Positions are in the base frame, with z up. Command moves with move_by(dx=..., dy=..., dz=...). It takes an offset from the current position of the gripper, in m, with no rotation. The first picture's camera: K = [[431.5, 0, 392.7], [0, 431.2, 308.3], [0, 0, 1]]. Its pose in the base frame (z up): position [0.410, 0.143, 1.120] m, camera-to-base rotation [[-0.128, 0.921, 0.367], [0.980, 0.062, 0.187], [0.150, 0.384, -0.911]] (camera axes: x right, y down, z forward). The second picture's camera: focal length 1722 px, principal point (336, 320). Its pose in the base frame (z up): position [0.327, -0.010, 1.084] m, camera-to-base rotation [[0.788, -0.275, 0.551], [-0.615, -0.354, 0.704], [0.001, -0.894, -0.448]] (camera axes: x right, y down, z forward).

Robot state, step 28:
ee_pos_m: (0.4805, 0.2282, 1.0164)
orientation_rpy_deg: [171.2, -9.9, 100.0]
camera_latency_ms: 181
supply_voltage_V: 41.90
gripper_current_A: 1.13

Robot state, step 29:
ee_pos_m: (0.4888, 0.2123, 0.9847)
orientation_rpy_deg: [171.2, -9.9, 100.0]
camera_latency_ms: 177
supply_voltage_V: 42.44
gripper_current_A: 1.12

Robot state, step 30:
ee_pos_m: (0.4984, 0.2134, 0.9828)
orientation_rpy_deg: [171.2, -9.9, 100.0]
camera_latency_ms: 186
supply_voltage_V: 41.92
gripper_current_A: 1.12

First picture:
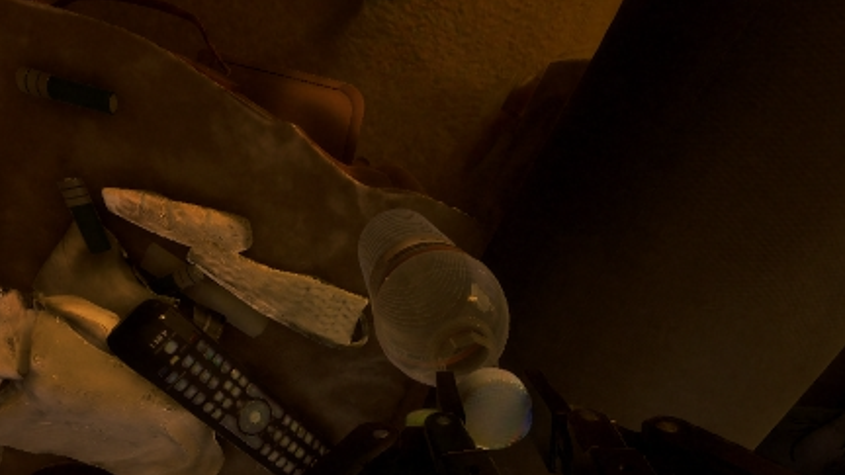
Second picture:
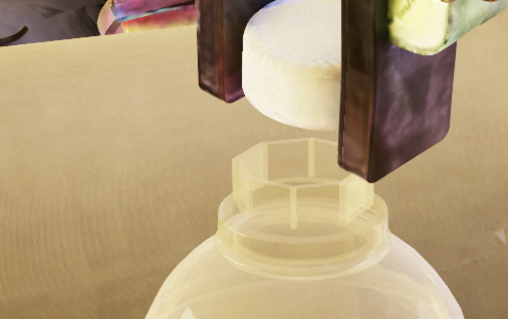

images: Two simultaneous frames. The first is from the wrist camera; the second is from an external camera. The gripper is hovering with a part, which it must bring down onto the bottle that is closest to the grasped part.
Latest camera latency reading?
186 ms
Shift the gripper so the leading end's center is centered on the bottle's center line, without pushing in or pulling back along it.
move_by(dx=-0.0103, dy=-0.0065, dz=0.0000)
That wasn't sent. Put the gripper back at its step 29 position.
move_by(dx=-0.0096, dy=-0.0011, dz=0.0019)
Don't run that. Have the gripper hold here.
move_by(dx=0.0000, dy=0.0000, dz=0.0000)
